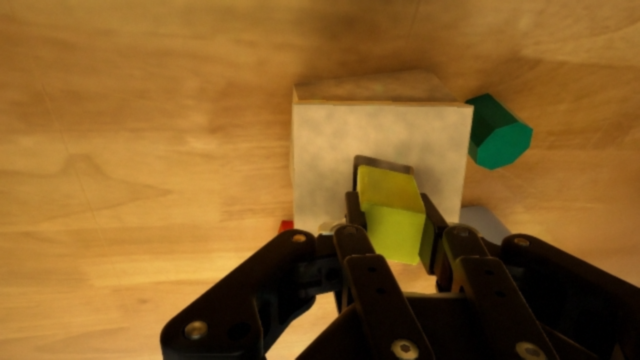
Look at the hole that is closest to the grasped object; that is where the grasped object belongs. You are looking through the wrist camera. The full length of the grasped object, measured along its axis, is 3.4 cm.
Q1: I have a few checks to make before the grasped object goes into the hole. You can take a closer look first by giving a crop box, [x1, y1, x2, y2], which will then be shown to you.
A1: [300, 140, 450, 290]
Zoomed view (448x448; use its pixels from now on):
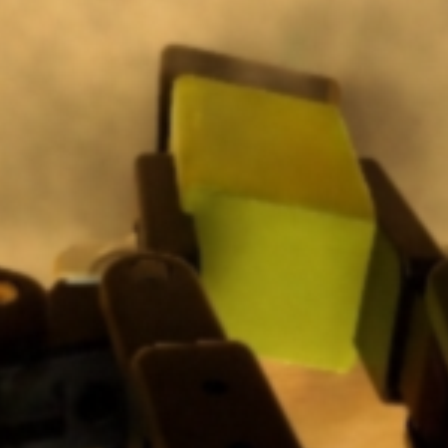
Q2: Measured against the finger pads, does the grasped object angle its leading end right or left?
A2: right
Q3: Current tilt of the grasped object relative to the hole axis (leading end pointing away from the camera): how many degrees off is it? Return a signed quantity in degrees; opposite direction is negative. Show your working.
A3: Leading end at (249, 160)
30 mm back along its center line: (271, 268)
If it were straight, that would be at (268, 227)
The difference has a component of 42.8 px away from the camera
At about 6.33 px/mm, that's 42.8 / 6.33 = 6.8 mm
Its tail end leans asin(6.8 / 30) = 13° that way, so its leading end points toward the camera
Final answer: -13
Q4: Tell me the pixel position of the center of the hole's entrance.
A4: (245, 146)
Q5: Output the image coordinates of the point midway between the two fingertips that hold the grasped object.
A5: (250, 209)
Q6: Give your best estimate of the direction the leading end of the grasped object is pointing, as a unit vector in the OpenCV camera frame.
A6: [0.05, -0.50, 0.87]
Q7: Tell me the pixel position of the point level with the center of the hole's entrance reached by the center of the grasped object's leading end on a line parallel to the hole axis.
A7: (245, 145)
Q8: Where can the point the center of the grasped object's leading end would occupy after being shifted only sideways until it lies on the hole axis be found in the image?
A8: (250, 161)
